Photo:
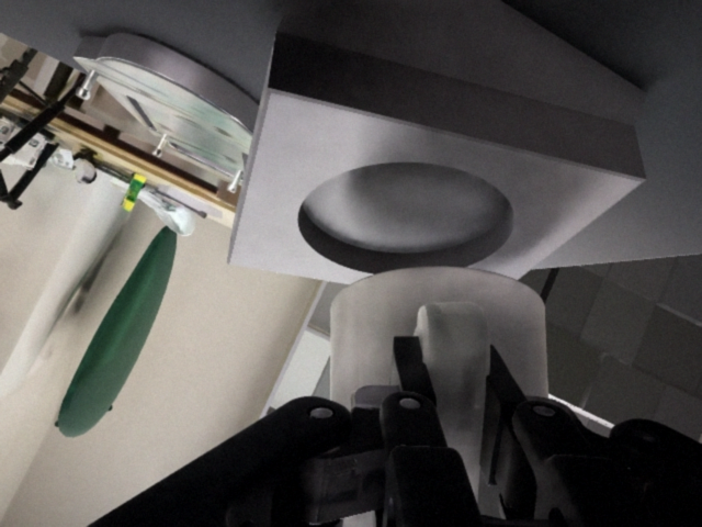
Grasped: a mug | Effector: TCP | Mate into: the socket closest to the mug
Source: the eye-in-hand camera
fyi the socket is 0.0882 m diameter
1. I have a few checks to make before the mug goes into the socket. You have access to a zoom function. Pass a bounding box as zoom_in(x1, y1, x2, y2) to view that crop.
zoom_in(220, 40, 640, 460)
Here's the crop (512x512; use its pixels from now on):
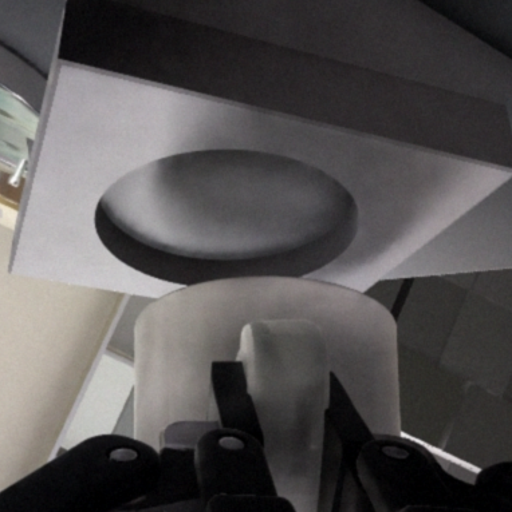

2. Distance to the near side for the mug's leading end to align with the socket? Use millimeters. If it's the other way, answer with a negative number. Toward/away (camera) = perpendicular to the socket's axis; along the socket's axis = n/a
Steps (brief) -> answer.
Leading end at [261, 331], socket at [224, 230]
Gap along the axis ≈ 32.1 mm
Pushed straight in, it lands at [260, 247]
Its miss has a component of 17.9 px to the far side
Scale that way ≈ 1.47 px/mm
Offset = 17.9 / 1.47 = 12.2 mm
So: 12.2

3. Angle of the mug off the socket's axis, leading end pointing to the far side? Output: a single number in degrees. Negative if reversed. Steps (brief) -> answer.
Leading end at [261, 331]
30 mm back along its center line: [263, 421]
If it were straight, that would be at [263, 420]
The difference has a component of 0.3 px to the far side
At about 0.92 px/mm, that's 0.3 / 0.92 = 0.3 mm
Its tail end leans asin(0.3 / 30) = 1° that way, so its leading end points to the near side
So: -1
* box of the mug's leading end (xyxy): [135, 273, 395, 374]
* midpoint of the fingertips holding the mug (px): [267, 405]
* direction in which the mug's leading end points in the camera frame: [0.05, -0.89, 0.45]
